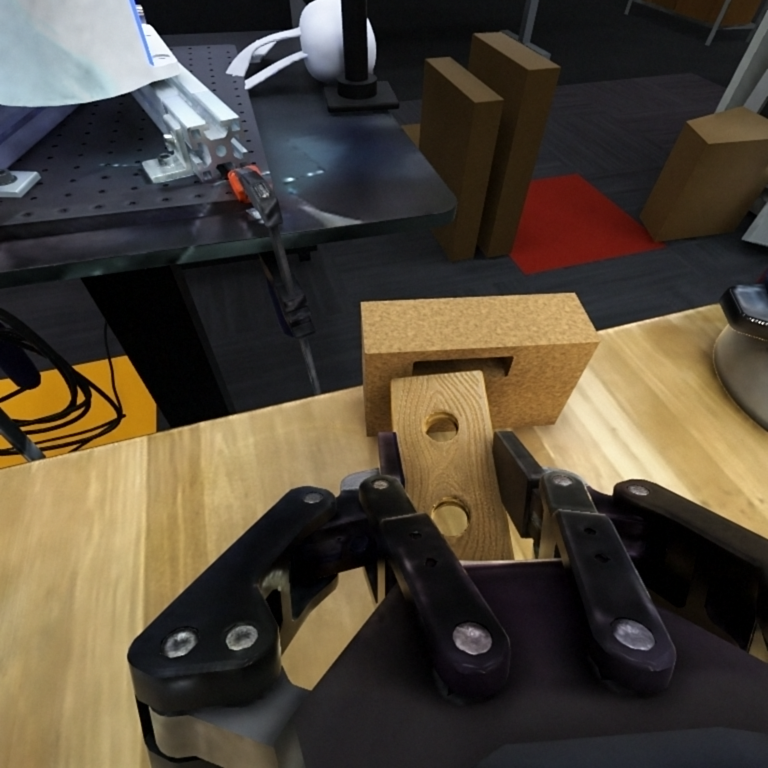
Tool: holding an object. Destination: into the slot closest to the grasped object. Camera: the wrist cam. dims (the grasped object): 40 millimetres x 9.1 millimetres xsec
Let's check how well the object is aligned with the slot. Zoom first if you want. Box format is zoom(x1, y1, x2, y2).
zoom(220, 310, 550, 640)
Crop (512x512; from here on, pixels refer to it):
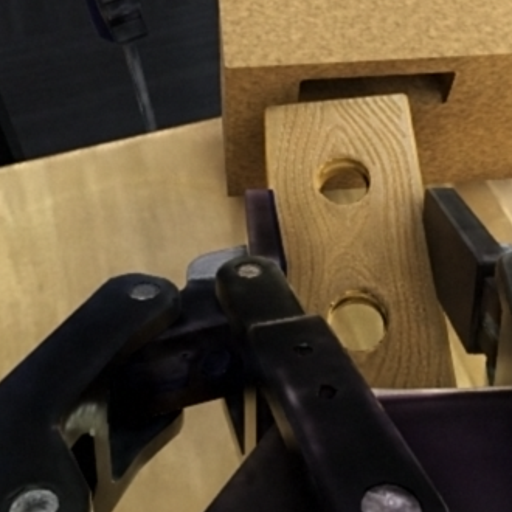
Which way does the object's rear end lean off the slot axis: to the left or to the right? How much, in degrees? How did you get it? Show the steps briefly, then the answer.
Leading end at (335,106)
50 mm back along its center line: (352,274)
If it were straight, that would be at (368,265)
The difference has a component of 19.0 px to the left
At about 4.14 px/mm, that's 19.0 / 4.14 = 4.6 mm
Its rear end leans asin(4.6 / 50) = 5° that way, so its leading end points to the right
Answer: 5° left
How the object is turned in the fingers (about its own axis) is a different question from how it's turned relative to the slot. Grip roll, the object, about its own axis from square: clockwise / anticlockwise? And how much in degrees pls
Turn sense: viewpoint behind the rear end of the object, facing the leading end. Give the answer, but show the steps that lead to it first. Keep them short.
Across its leading end, its midline runs from (265,112) to (405,100)
Square in the fingers, that would run from (265,106) to (404,106)
So it's rolled about 9° anticlockwise
Answer: 9° anticlockwise
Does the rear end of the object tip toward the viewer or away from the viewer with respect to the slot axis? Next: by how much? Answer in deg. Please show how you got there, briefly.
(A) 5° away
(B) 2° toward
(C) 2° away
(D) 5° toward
If it were straight, the object would be seen about 51° from end-on
It's seen about 56° from end-on
Its rear end leans 56 - 51 = 5° away from the viewer, so its leading end points toward the viewer
Answer: A
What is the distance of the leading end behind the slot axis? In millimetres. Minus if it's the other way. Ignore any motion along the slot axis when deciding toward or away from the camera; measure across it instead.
-4.0
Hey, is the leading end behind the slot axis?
No
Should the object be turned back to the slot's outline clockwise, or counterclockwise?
clockwise
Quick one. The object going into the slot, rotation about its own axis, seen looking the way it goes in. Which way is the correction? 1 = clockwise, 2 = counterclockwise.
1
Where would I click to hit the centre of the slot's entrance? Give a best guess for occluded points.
(375,92)
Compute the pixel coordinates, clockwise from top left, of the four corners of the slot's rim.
(300,79), (457,71), (445,104), (296,112)
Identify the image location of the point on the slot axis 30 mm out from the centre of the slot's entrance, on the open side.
(397,177)
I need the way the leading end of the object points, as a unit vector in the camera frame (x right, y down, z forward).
[-0.02, -0.83, 0.56]
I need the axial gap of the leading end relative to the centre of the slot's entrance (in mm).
5.0
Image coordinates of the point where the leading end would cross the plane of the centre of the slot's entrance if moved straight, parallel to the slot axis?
(332,93)
